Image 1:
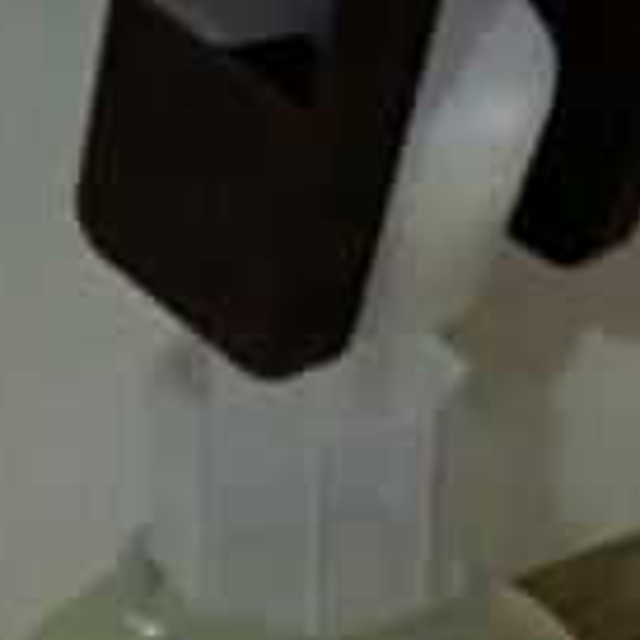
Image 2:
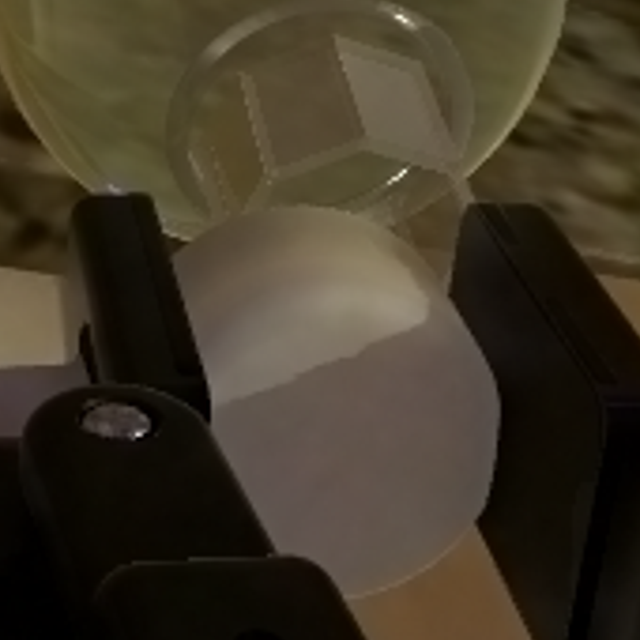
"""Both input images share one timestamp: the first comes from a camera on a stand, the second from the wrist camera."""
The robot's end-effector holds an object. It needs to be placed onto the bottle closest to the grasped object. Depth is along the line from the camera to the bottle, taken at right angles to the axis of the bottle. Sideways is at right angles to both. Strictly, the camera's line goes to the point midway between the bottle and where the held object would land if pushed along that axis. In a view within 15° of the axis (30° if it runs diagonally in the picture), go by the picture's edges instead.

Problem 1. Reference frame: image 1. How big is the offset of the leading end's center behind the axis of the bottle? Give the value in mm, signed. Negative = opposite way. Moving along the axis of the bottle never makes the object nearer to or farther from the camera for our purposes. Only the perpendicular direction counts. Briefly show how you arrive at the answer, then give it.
Image 1: leading end at [305, 215], bottle at [309, 366]
Image 2: leading end at [288, 359], bottle at [353, 244]
Let g be the gap along the axis, d the offset away from image 1's camera, and s the offset to the right in image 1
s ≈ -0.4 mm
In image 1 it looks 10.9 mm out along the axis: 0.89 g + 0.46 d = 10.9
In image 2 it looks -7.9 mm across the axis (right is positive): -0.92 d - 0.39 s = -7.9
Solving: g = 7.7 mm, d = 8.8 mm
Answer: 8.8
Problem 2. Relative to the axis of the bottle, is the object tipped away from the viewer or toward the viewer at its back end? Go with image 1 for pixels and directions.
toward
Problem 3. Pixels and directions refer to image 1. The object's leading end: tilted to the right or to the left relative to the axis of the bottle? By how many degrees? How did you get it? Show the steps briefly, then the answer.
Leading end at [305, 215]
10 mm back along its center line: [342, 104]
If it were straight, that would be at [306, 86]
The difference has a component of 36.0 px to the right
At about 14.24 px/mm, that's 36.0 / 14.24 = 2.5 mm
Its back end leans asin(2.5 / 10) = 14° that way, so its leading end points to the left
Answer: 14 degrees left
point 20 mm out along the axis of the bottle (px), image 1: [312, 103]
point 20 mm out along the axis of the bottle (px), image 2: [401, 400]
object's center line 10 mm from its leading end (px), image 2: [308, 407]
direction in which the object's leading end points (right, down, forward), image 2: [0.07, -0.35, 0.93]
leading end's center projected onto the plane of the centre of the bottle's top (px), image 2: [273, 302]
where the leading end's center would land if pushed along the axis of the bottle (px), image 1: [304, 311]
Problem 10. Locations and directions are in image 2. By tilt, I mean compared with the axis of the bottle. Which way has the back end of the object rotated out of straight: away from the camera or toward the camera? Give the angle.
Toward the camera, 18°
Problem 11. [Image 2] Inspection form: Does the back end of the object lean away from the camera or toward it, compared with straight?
The back end leans 18° toward the camera.
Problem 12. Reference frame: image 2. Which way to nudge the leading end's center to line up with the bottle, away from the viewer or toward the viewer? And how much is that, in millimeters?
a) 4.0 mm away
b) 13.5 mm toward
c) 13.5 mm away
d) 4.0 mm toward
d
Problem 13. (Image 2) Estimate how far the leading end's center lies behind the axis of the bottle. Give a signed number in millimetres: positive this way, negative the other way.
4.0
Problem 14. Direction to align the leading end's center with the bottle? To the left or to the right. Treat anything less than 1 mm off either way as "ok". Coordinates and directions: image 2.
right
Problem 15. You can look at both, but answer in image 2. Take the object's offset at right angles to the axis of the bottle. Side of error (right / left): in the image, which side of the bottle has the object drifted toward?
Left
